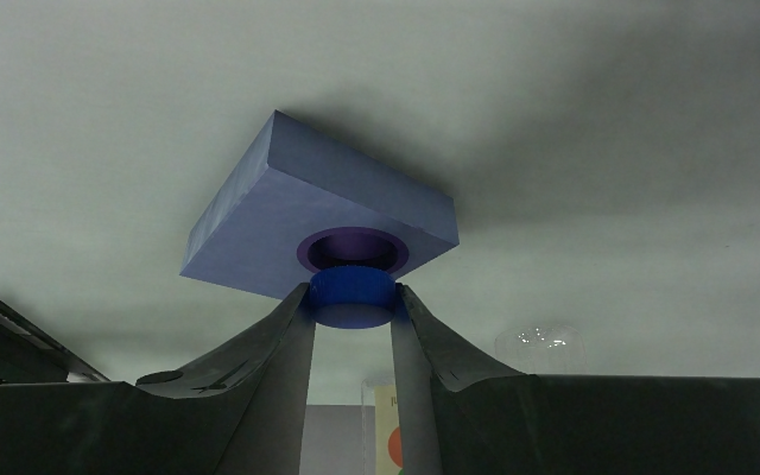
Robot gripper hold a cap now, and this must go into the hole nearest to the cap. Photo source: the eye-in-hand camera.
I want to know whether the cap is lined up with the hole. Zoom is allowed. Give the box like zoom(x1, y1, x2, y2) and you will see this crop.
zoom(260, 180, 440, 360)
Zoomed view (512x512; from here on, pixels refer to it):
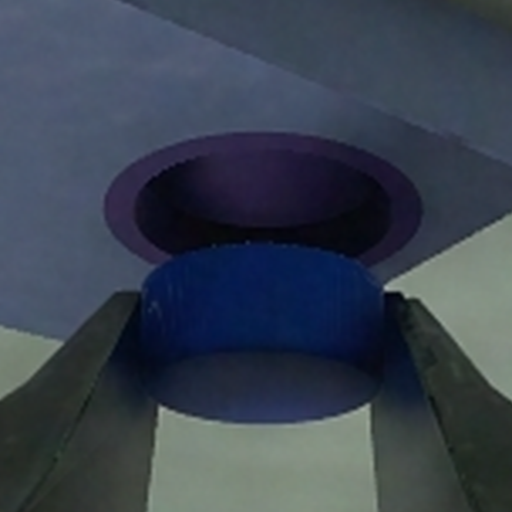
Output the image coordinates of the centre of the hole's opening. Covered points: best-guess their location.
(264, 218)
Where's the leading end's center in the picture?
(264, 295)
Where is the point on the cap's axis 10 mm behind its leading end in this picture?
(262, 372)
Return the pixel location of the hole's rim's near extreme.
(265, 148)
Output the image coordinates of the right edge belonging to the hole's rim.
(393, 219)
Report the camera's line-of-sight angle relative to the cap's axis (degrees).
67°
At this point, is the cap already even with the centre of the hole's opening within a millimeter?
No
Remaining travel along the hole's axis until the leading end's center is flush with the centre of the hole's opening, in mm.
9.6 mm
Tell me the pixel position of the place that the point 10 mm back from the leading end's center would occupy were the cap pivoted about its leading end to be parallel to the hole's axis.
(263, 371)
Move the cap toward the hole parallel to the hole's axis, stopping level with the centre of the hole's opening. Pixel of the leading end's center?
(264, 227)
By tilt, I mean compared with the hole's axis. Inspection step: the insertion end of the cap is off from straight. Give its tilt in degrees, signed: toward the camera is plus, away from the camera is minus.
2°
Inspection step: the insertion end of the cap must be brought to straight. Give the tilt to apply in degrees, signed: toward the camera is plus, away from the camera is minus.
-2°
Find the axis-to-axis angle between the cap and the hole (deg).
2°
